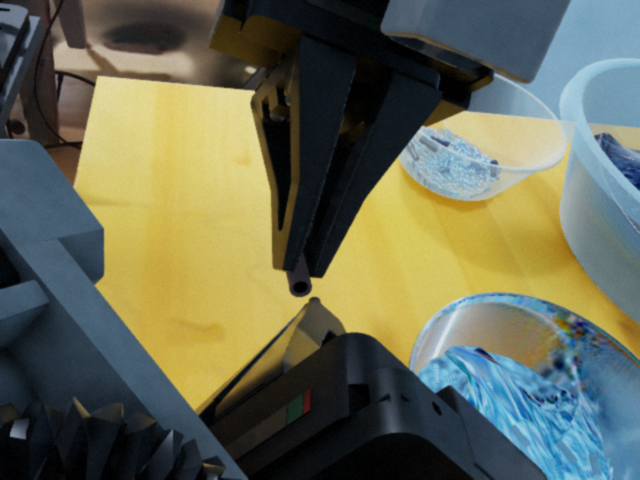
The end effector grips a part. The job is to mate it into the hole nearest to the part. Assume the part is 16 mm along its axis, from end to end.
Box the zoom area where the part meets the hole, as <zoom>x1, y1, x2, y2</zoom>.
<zoom>270, 250, 370, 350</zoom>
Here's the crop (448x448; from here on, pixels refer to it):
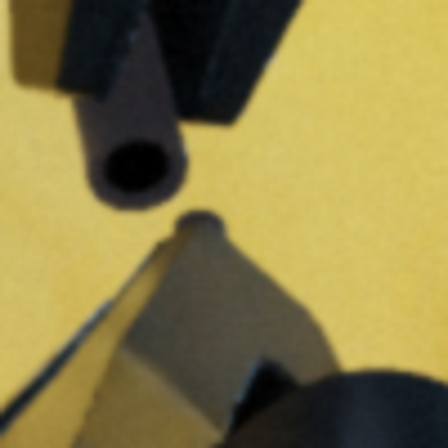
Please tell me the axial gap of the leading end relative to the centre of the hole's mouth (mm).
1.8
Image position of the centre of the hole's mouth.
(138, 171)
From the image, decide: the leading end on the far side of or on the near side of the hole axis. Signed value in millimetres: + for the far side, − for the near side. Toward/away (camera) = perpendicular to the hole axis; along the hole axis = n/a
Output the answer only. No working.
6.1
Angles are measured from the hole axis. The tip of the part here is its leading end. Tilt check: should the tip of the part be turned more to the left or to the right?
left
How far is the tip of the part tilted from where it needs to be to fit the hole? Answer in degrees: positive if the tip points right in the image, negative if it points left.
+10.4°
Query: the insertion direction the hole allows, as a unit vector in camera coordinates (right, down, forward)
[-0.14, -0.54, 0.83]
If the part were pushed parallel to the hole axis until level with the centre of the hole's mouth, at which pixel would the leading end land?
(197, 216)
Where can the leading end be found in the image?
(200, 230)
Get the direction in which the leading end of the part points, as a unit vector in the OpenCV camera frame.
[0.04, -0.52, 0.86]
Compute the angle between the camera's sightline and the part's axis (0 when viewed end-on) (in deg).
37.9
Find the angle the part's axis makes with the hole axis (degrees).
11.1
